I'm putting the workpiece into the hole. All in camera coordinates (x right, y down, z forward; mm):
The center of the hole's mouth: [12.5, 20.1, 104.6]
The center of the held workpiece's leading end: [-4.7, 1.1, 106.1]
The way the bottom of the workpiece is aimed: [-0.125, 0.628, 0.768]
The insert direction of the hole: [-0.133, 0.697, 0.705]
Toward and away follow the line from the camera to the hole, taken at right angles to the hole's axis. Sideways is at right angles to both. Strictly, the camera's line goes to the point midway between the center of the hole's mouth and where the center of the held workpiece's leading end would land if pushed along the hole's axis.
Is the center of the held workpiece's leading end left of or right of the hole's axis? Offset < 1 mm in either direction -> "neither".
left
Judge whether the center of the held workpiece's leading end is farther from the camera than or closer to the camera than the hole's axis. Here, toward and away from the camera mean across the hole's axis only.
farther
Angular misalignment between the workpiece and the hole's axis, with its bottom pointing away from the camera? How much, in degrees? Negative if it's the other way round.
5
